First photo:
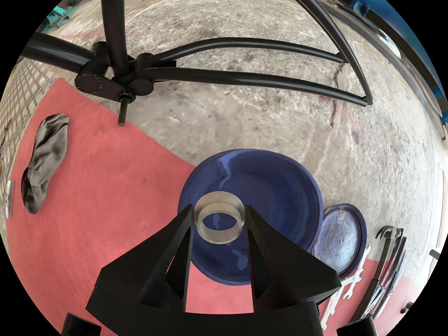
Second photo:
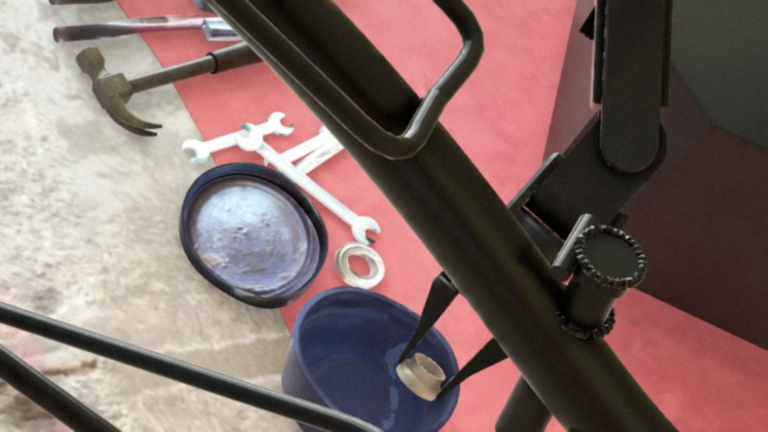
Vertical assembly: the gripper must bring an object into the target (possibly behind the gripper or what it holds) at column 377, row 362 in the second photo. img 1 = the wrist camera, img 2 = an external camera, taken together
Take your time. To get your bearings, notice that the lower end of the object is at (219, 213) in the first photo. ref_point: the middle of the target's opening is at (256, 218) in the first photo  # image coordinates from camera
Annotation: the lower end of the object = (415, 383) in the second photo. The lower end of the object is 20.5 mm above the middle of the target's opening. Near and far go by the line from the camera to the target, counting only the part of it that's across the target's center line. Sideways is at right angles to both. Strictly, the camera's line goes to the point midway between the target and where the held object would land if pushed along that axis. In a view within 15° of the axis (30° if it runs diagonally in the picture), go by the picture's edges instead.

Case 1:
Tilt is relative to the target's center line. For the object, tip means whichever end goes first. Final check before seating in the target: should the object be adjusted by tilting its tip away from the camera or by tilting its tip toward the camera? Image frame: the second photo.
It should be adjusted by tilting its tip 29.6° away from the camera.

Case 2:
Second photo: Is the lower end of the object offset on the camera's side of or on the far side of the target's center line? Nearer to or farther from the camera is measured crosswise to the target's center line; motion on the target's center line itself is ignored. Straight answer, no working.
camera's side

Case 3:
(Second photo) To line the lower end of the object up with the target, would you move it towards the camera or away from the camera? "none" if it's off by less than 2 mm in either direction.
away

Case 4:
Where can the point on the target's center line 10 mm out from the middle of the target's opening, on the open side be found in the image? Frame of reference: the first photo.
(259, 220)

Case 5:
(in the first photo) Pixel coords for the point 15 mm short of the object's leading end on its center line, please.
(219, 225)

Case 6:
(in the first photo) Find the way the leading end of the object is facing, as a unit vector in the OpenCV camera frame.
[-0.02, -0.32, 0.95]

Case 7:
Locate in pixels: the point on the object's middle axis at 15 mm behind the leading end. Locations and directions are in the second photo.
(427, 369)

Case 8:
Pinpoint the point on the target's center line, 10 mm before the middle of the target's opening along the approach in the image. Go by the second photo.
(382, 356)

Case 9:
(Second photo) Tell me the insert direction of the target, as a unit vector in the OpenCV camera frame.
[-0.41, 0.56, 0.72]

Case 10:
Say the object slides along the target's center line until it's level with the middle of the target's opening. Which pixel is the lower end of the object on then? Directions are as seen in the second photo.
(404, 396)

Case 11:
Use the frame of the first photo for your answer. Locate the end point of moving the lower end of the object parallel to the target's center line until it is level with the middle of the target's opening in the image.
(219, 211)

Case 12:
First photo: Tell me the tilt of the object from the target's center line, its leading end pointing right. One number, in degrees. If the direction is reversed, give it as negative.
0.5

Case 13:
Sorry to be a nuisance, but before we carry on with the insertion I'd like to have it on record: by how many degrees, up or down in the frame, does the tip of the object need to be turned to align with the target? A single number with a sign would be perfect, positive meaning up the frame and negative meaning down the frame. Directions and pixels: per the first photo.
-29.7°

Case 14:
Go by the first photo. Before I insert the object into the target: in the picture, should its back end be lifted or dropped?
Lifted
